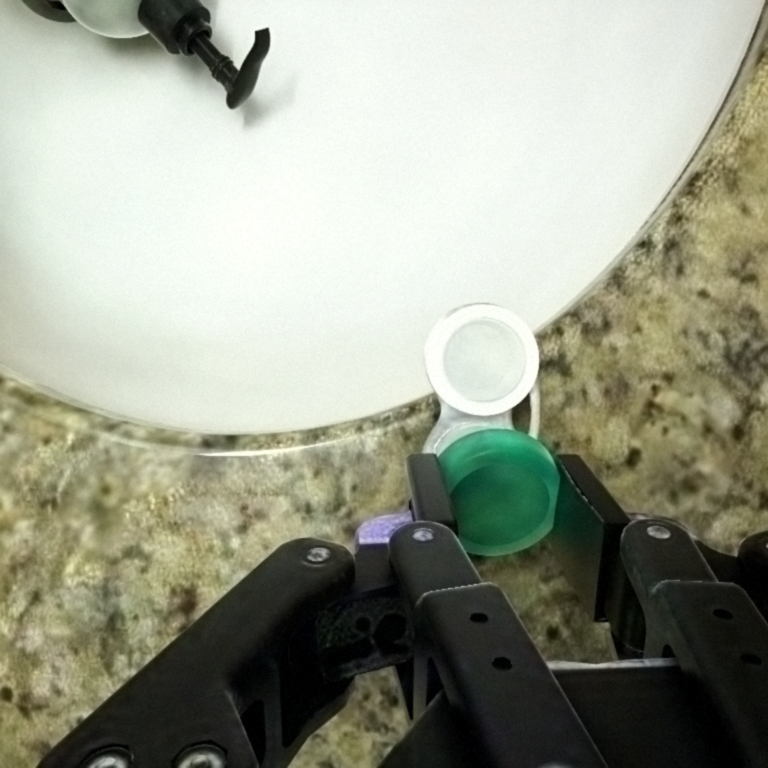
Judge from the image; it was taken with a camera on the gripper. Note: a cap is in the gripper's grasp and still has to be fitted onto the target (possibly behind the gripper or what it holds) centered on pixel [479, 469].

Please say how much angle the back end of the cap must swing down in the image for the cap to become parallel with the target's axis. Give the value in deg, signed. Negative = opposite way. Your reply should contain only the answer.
-28
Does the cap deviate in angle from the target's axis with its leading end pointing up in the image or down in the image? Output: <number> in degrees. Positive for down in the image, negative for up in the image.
-28
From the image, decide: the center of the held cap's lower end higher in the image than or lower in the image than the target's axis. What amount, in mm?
higher, 0.8 mm
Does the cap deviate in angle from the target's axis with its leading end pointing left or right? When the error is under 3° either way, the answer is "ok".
ok
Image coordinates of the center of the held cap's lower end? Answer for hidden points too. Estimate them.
[491, 482]
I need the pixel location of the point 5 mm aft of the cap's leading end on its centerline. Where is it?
[495, 495]
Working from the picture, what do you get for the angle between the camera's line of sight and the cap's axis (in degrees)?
38°
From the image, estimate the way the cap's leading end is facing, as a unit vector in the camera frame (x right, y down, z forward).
[-0.04, -0.47, 0.88]
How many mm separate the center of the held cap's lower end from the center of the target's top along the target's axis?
Can't tell exactly when looking along the axis: about 25 to 46 mm. A side view would settle it.
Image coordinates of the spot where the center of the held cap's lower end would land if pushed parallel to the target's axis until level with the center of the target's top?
[473, 466]
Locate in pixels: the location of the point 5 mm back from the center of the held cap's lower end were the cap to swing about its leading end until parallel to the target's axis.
[495, 485]
